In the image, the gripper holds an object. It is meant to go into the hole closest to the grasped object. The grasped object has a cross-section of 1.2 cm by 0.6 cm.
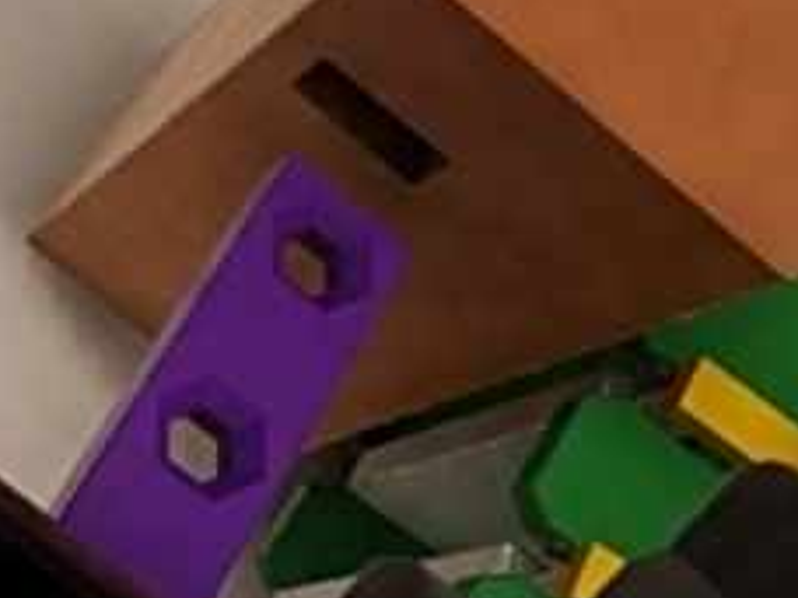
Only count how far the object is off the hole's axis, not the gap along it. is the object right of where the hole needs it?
yes
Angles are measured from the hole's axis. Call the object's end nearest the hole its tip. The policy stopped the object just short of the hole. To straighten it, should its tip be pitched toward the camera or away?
Its tip should be pitched toward the camera.
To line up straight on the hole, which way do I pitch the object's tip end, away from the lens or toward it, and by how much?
Toward the lens, 9.7°
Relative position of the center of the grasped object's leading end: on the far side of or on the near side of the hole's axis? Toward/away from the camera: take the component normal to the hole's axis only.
far side
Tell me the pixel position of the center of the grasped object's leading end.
(334, 216)
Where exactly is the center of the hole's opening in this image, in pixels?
(369, 123)
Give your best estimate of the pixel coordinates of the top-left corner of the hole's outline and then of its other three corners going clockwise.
(288, 84), (324, 56), (453, 163), (412, 186)
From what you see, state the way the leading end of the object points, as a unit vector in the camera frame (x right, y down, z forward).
[0.47, -0.75, 0.47]
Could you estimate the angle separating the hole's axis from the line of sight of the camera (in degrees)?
60.9 degrees
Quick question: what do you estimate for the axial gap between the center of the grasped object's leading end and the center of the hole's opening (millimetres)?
7.2 mm
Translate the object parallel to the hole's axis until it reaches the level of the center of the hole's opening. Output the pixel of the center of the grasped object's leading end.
(382, 146)
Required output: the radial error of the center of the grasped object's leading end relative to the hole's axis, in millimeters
2.5 mm
